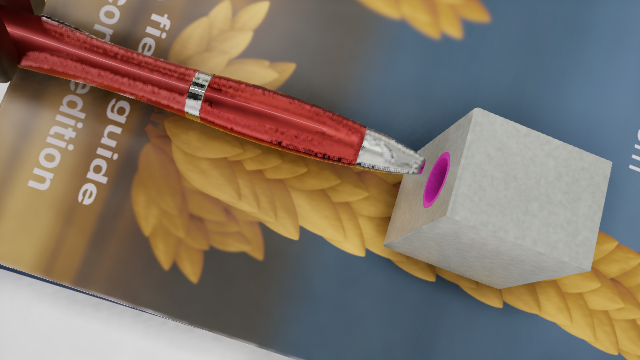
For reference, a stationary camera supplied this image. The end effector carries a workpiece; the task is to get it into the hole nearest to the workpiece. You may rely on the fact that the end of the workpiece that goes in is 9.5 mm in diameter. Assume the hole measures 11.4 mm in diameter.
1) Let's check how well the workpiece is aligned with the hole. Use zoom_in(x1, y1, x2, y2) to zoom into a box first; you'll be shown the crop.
zoom_in(270, 40, 500, 270)
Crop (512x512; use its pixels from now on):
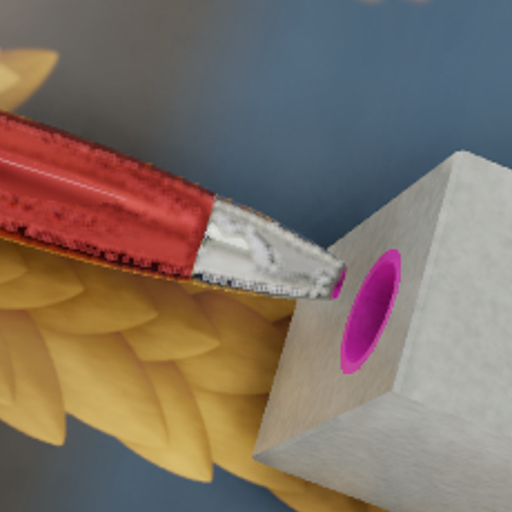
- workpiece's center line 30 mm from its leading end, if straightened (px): (75, 178)
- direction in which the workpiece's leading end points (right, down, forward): [0.95, 0.31, -0.04]
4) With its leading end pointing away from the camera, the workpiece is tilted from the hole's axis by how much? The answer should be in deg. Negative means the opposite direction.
-10
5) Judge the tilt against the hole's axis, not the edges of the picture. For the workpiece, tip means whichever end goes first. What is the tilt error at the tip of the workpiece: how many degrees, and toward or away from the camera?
10° toward the camera
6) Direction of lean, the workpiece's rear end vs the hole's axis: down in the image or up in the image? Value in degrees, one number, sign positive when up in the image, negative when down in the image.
-4
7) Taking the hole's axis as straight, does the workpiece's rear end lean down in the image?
yes
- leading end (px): (342, 282)
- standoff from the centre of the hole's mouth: 3.1 mm
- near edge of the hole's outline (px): (385, 317)
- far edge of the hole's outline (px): (355, 305)
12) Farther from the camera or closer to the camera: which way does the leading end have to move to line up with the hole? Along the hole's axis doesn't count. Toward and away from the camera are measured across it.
closer
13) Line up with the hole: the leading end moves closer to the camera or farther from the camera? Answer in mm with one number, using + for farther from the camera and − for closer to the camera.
-2.9
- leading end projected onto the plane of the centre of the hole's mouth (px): (368, 293)
